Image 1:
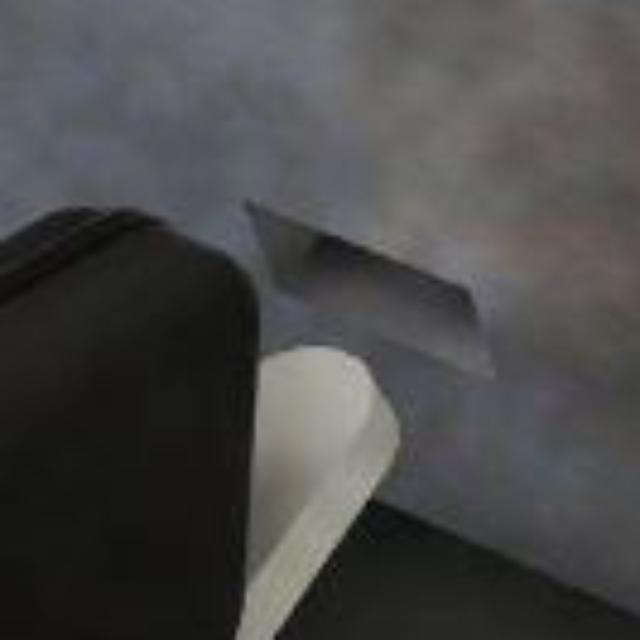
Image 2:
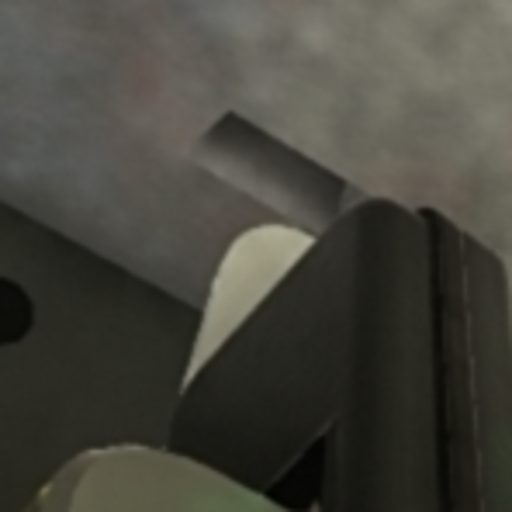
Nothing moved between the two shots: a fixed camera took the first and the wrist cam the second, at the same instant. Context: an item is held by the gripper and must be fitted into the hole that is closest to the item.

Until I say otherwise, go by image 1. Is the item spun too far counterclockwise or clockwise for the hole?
Counterclockwise
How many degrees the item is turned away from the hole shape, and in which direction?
15° counterclockwise
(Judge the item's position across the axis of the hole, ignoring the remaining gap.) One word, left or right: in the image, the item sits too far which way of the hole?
right
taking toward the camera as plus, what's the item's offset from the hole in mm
+2 mm
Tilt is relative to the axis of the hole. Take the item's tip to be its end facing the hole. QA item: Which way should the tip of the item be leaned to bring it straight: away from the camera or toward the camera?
The tip should be leaned 3° toward the camera.
